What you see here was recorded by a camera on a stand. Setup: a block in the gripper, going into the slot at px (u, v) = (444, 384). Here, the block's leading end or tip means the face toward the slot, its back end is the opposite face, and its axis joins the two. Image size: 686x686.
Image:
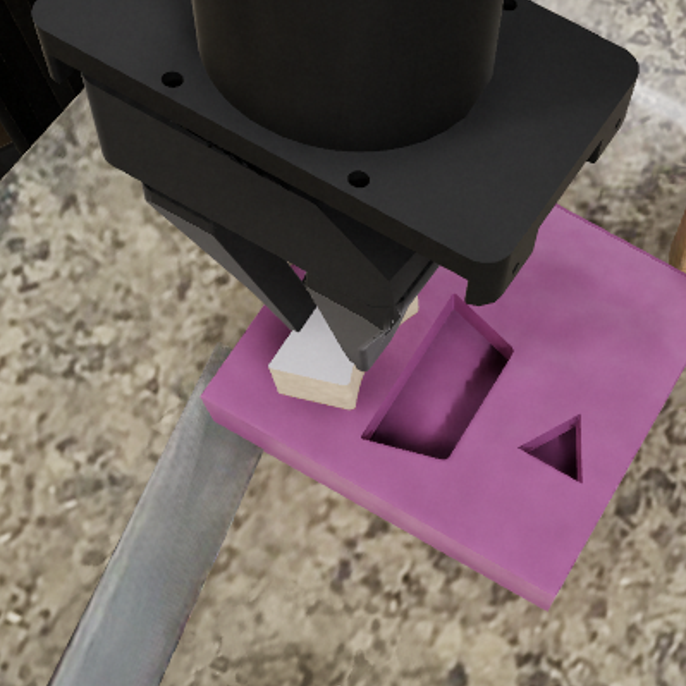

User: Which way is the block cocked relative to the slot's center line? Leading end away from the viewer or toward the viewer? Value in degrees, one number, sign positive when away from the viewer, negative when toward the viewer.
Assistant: -1
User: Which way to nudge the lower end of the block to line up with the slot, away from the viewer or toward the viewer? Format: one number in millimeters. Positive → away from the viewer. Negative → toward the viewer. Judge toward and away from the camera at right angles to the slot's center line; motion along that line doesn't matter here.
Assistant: -14.3
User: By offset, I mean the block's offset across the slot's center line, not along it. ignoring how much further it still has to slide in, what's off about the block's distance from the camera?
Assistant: it's too far
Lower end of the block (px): [355, 341]
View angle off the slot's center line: 22 deg
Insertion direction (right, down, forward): [-0.07, 0.25, 0.96]
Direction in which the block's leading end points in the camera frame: [-0.06, 0.27, 0.96]
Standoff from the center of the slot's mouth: 1.0 mm
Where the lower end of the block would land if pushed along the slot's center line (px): [355, 343]
